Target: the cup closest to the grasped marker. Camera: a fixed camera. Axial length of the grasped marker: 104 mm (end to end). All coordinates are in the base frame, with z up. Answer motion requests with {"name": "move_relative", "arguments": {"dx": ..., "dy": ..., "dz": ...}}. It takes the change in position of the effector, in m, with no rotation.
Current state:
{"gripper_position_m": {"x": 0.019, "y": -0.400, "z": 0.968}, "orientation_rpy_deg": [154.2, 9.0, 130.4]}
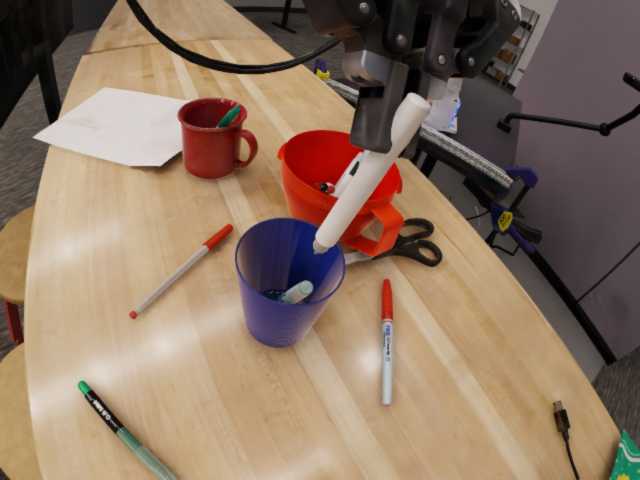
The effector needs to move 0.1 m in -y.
{"name": "move_relative", "arguments": {"dx": 0.000, "dy": -0.100, "dz": 0.000}}
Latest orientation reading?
[154.2, 9.0, 130.4]
